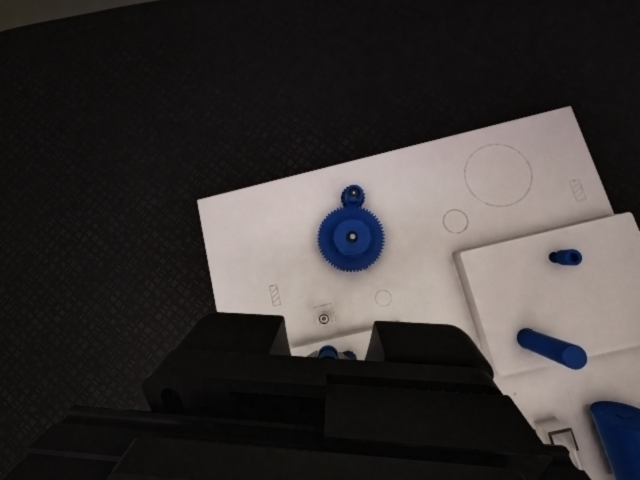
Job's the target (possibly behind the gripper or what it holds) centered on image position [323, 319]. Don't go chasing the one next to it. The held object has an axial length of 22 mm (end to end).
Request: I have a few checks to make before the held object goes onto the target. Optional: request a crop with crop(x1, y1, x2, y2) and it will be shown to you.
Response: crop(270, 280, 370, 380)
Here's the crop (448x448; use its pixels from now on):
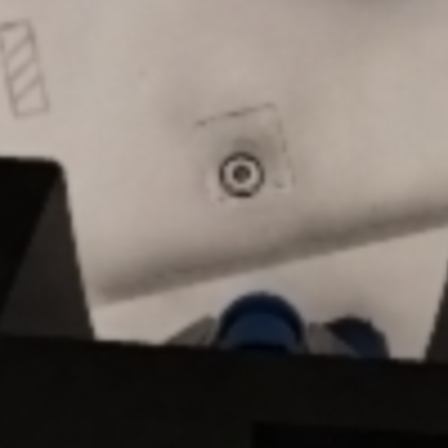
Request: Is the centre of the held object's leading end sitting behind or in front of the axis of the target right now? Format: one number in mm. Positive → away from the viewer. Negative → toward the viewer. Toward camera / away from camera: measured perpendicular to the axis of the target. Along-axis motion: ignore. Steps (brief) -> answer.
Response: Leading end at (261, 338), target at (241, 176)
Gap along the axis ≈ 32.8 mm
Pushed straight on, it lands at (263, 265)
Its miss has a component of 87.0 px away from the viewer
Scale that way ≈ 5.38 px/mm
Offset = 87.0 / 5.38 = 16.2 mm
So: 16.2
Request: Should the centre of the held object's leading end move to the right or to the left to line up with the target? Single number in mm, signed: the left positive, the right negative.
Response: 5.5
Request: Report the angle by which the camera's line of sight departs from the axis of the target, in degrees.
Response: 14
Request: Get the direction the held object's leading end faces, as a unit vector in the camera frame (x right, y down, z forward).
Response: [0.05, 0.07, 1.00]
